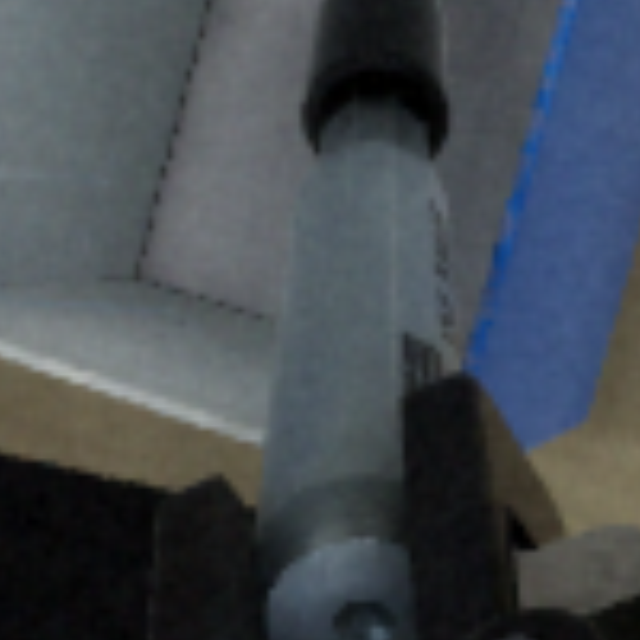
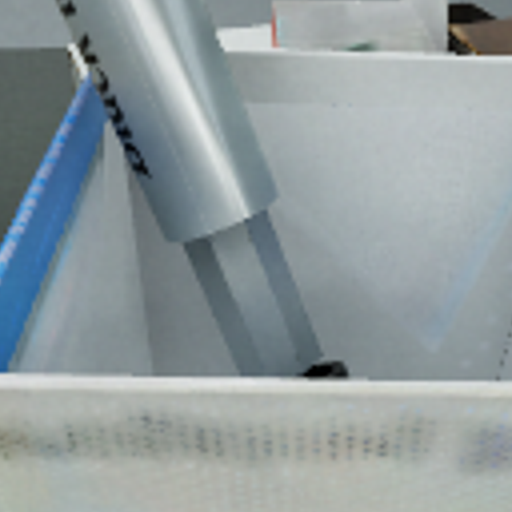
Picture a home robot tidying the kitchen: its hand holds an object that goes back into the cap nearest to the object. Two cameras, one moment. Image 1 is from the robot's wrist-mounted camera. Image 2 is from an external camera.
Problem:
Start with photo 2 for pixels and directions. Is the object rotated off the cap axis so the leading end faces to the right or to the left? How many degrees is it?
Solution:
1.5° right
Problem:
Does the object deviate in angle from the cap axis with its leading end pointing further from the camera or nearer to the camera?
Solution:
Further
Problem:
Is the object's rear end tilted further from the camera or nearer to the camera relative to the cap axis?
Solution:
Nearer
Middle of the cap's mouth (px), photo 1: (376, 120)
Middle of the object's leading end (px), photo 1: (374, 147)
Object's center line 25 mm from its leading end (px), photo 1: (373, 213)
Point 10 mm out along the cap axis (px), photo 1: (374, 156)
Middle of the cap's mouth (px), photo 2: (287, 384)
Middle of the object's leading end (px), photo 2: (281, 366)
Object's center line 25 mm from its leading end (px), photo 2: (229, 241)
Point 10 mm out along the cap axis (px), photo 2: (268, 333)
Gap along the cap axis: 3.1 mm
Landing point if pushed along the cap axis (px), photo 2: (287, 381)
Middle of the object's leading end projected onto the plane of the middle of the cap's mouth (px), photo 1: (375, 136)
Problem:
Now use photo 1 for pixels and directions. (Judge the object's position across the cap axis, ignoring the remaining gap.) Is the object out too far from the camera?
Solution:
Yes
